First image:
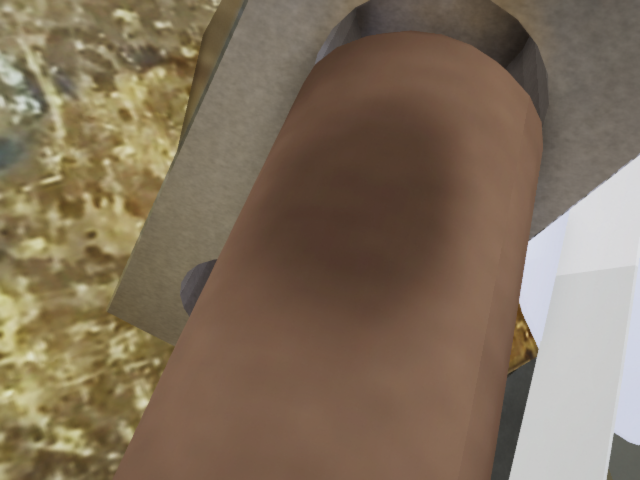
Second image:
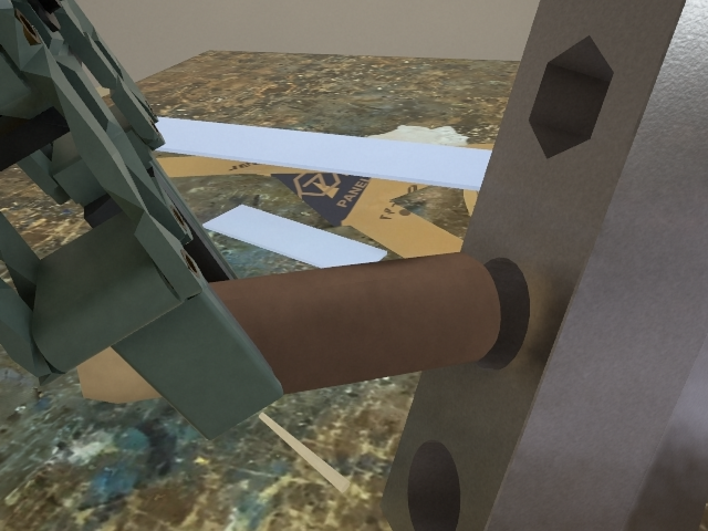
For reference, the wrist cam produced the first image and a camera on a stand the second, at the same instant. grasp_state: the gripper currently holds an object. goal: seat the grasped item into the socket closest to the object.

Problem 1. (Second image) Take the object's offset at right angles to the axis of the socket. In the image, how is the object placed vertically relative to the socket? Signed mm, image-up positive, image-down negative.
+2.0 mm

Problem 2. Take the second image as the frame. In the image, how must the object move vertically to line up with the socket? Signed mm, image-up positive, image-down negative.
-2.0 mm

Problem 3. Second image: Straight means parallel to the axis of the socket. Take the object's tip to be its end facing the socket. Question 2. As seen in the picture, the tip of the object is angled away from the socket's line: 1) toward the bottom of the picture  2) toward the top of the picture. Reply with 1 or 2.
2

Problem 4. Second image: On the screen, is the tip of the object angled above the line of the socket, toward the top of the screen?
Yes

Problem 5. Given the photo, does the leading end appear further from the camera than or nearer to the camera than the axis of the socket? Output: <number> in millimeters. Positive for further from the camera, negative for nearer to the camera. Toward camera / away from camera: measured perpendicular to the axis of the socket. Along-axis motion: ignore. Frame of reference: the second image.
+0.4

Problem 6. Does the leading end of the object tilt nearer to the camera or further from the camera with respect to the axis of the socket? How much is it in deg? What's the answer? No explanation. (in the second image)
nearer, 3°

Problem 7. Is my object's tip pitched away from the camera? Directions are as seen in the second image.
No.

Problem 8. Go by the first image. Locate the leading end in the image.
(419, 118)

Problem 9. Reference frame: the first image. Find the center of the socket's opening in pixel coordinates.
(423, 105)

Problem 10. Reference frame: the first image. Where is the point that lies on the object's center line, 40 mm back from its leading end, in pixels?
(340, 367)

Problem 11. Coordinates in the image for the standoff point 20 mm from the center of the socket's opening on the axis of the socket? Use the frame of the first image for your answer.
(407, 181)

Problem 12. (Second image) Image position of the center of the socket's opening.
(493, 313)

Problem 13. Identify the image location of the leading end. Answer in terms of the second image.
(475, 305)

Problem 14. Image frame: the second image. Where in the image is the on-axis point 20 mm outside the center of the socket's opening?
(440, 306)

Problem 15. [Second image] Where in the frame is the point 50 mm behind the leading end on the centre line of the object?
(326, 327)

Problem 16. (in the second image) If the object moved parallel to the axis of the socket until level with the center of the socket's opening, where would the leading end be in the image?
(494, 307)

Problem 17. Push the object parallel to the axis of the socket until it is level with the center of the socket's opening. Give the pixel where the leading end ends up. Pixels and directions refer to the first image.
(424, 94)
